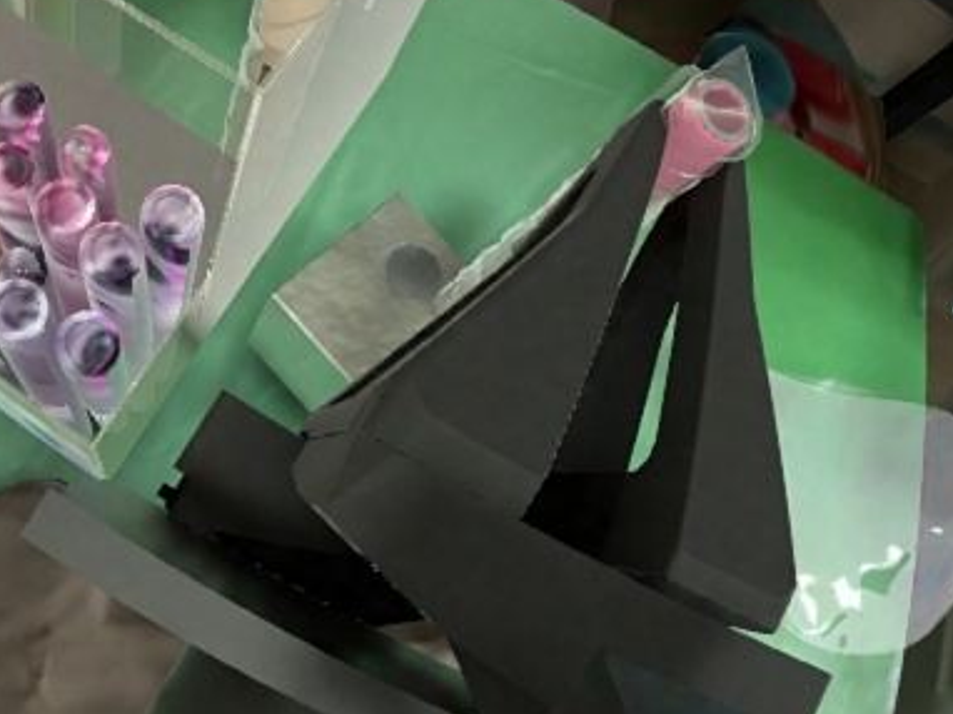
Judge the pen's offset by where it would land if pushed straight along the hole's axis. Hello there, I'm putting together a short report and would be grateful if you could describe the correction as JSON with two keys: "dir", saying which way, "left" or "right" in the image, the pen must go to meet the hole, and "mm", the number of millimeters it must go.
{"dir": "left", "mm": 13.9}
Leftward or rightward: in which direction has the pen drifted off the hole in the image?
Rightward
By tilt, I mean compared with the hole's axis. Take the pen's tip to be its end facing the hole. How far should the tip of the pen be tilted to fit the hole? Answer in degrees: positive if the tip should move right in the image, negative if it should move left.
-3°
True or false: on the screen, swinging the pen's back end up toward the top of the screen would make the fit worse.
False
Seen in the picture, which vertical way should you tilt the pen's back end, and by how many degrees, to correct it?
Up, 4°
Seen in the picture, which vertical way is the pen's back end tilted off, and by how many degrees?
Down, 4°
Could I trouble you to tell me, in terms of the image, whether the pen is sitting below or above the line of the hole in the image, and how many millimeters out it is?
Below, 10.3 mm
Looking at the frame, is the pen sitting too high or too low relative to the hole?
Too low
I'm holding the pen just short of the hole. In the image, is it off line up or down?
down
